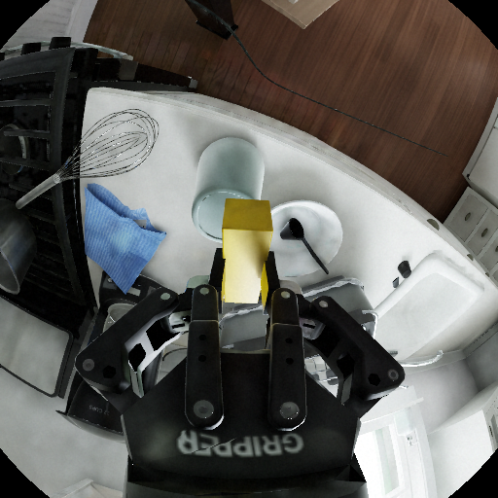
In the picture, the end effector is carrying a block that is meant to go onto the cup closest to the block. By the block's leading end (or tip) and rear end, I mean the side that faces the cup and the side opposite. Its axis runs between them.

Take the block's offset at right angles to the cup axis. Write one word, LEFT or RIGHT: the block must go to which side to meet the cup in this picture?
LEFT
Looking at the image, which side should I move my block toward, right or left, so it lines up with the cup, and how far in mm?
Left, 16.3 mm
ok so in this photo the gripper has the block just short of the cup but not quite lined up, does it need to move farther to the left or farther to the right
farther to the left
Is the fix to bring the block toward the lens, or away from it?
Toward the lens, 2.7 mm.
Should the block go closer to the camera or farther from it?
Closer
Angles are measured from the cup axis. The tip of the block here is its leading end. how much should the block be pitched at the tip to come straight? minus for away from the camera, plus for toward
-10°
